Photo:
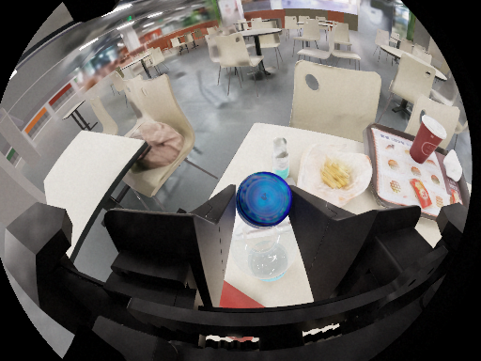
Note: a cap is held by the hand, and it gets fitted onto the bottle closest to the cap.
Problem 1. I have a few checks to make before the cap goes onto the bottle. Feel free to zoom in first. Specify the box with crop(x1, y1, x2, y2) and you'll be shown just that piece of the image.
crop(200, 170, 310, 280)
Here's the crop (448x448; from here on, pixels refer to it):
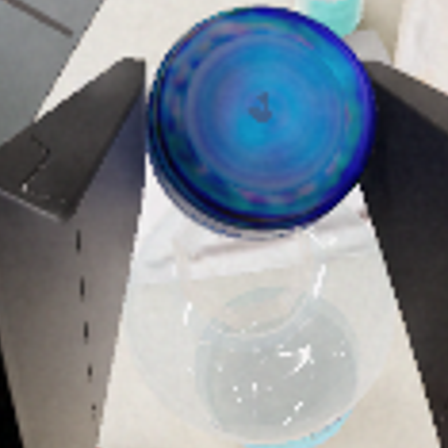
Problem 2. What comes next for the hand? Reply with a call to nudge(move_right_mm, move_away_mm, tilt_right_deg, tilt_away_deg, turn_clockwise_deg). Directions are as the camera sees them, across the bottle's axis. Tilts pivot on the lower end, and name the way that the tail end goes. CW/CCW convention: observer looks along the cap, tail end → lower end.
nudge(-6.3, -5.9, -8, 17, 0)
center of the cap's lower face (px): [251, 135]
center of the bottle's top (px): [241, 247]
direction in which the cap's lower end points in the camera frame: [-0.01, 0.34, 0.94]
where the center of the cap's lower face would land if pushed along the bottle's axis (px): [266, 212]
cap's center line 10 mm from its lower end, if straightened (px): [245, 103]
